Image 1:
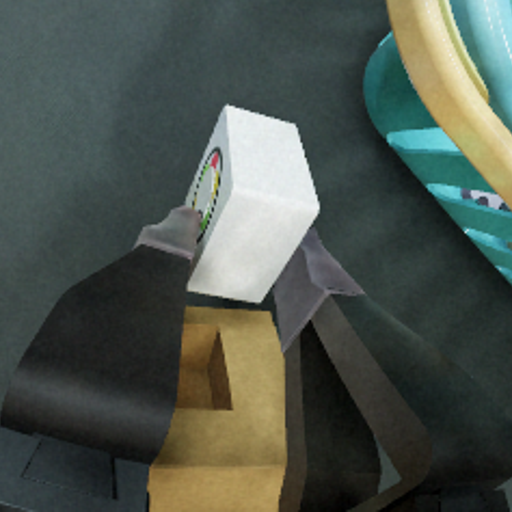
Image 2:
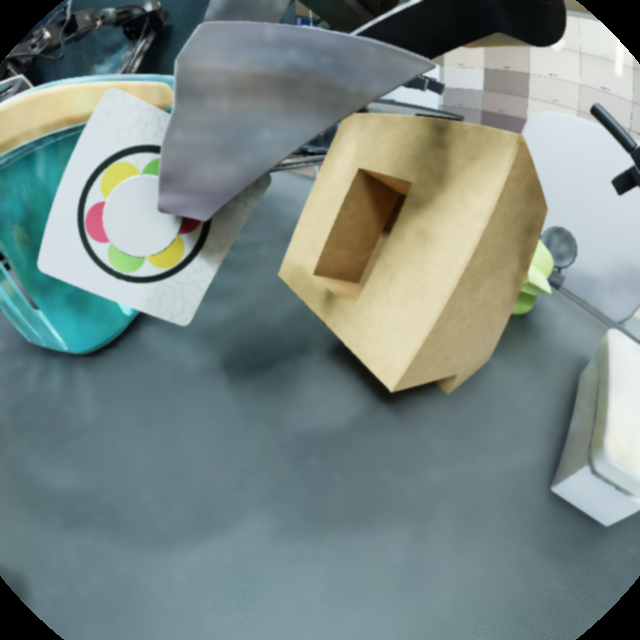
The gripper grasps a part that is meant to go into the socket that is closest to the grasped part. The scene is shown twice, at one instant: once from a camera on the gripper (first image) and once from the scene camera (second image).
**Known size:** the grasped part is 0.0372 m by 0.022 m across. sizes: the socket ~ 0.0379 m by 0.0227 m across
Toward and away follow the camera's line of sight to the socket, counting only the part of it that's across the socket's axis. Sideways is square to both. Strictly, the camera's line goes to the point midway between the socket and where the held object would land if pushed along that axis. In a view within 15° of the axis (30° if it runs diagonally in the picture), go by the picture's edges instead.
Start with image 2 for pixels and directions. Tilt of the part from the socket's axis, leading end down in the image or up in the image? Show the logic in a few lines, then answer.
Leading end at (219, 241)
30 mm back along its center line: (106, 187)
If it were straight, that would be at (93, 223)
The difference has a component of 36.9 px up in the image
At about 4.77 px/mm, that's 36.9 / 4.77 = 7.7 mm
Its back end leans asin(7.7 / 30) = 15° that way, so its leading end points down in the image
So: Down
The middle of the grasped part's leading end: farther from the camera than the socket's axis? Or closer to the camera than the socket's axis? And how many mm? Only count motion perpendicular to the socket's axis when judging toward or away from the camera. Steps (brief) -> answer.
Image 2: leading end at (219, 241), socket at (356, 233)
Image 1: leading end at (219, 249), socket at (190, 362)
Let g be the gap along the axis, d the offset away from image 2's camera, and s the offset downward in image 2
s ≈ 11.0 mm
In image 2 it looks 29.3 mm out along the axis: 0.72 g + 0.69 d - 0.06 s = 29.3
In image 1 it looks 1.0 mm across the axis (right is positive): 0.92 d - 0.4 s = 1.0
Solving: g = 36.0 mm, d = 5.9 mm
So: 5.9 mm farther
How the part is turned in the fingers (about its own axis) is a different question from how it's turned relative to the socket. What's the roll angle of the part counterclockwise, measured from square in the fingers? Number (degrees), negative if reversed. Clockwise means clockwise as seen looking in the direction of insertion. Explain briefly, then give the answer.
Across its leading end, its midline runs from (186, 304) to (262, 173)
Square in the fingers, that would run from (186, 301) to (264, 174)
So it's rolled about 5° counterclockwise
So: +5
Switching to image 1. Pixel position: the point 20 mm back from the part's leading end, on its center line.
(243, 201)
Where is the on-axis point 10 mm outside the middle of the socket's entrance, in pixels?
(195, 340)
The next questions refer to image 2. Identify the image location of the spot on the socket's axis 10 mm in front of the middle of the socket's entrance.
(330, 223)
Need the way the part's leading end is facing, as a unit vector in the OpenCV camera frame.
[0.71, 0.32, 0.63]
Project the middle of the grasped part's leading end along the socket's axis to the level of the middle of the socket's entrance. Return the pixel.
(333, 264)
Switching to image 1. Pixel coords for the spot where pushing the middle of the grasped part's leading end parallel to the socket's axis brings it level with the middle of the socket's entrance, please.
(198, 338)
